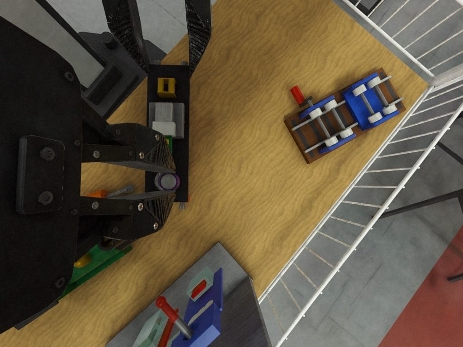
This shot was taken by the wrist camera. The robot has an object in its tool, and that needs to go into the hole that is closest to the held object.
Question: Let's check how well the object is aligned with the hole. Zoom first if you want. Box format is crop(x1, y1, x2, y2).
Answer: crop(120, 130, 220, 230)
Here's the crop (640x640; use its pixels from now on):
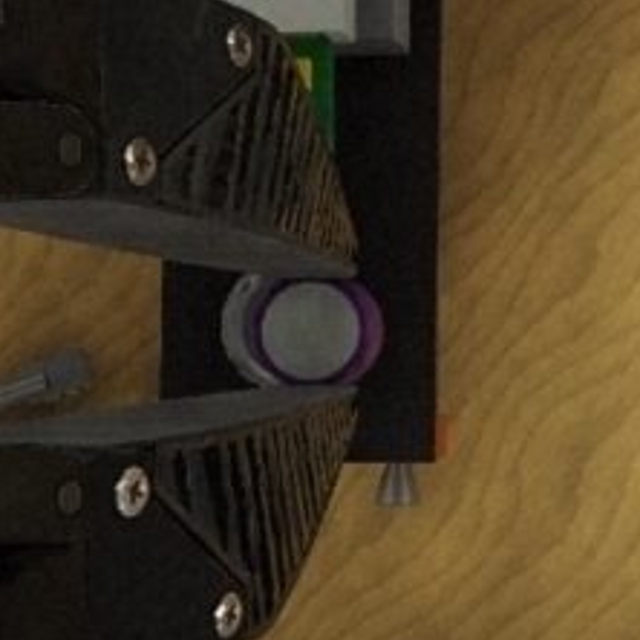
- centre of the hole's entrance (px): (289, 325)
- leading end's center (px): (326, 331)
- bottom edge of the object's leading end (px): (325, 388)
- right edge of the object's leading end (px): (383, 331)
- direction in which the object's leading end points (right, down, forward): [-0.04, 0.05, 1.00]
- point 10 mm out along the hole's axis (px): (272, 324)
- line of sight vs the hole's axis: 15.1 degrees
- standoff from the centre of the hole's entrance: 15.8 mm
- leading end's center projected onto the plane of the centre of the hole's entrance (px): (349, 331)

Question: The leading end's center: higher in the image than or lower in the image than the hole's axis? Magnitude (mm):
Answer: lower, 1.1 mm

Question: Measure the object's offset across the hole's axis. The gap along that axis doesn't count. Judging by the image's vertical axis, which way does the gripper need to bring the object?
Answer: Up
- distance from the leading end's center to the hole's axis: 10.2 mm
